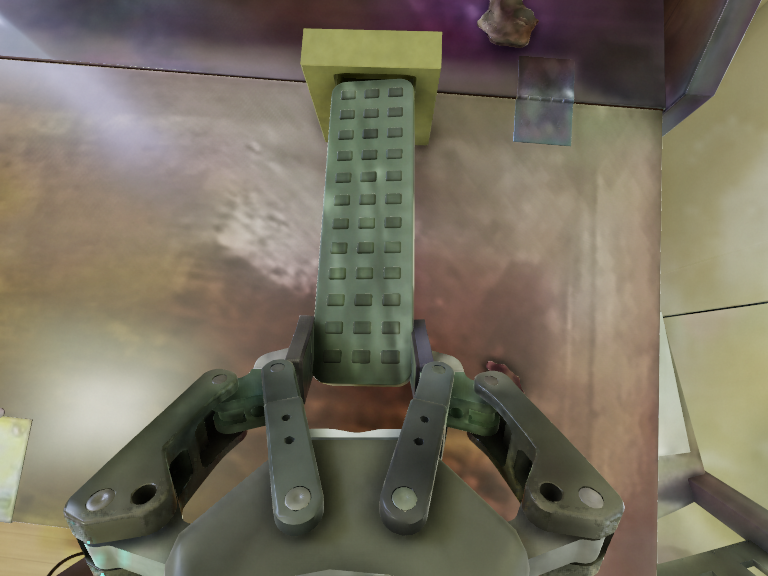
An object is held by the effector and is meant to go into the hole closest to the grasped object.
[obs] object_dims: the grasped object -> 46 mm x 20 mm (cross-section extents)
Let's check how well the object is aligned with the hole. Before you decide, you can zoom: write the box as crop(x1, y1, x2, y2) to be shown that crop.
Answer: crop(170, 10, 610, 450)
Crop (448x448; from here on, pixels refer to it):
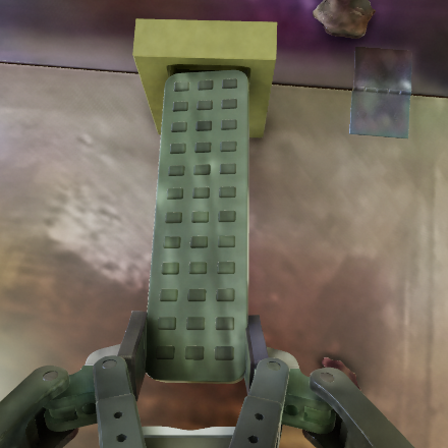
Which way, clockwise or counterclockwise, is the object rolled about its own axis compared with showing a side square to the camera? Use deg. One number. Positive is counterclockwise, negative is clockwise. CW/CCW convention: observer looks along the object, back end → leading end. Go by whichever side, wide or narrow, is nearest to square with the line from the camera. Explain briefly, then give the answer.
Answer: Across its leading end, its midline runs from [174, 84] to [242, 80]
Square to the camera, that would run from [173, 80] to [242, 84]
So it's rolled about 9° counterclockwise
=> 9
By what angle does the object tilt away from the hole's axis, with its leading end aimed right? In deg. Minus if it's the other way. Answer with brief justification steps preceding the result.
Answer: Leading end at [208, 82]
50 mm back along its center line: [205, 159]
If it were straight, that would be at [203, 165]
The difference has a component of 1.3 px right
At about 1.86 px/mm, that's 1.3 / 1.86 = 0.7 mm
Its back end leans asin(0.7 / 50) = 1° that way, so its leading end points left
=> -1
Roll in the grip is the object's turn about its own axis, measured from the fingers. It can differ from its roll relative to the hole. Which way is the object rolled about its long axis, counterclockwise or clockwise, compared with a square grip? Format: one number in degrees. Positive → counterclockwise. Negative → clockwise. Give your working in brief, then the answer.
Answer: Across its leading end, its midline runs from [174, 84] to [242, 80]
Square in the fingers, that would run from [173, 81] to [242, 84]
So it's rolled about 8° counterclockwise
=> 8
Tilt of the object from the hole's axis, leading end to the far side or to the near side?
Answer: far side
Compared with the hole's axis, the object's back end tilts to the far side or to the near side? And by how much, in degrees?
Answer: near side, 8°
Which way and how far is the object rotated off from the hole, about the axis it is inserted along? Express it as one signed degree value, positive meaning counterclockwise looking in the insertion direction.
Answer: +5°
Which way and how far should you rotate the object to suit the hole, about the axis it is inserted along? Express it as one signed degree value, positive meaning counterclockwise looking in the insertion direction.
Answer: -5°
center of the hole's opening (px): [209, 77]
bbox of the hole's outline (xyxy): [165, 63, 251, 90]
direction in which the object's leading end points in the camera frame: [0.02, -0.96, 0.29]
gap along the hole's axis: 3.1 mm
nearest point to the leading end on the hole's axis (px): [208, 82]
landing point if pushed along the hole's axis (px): [208, 77]
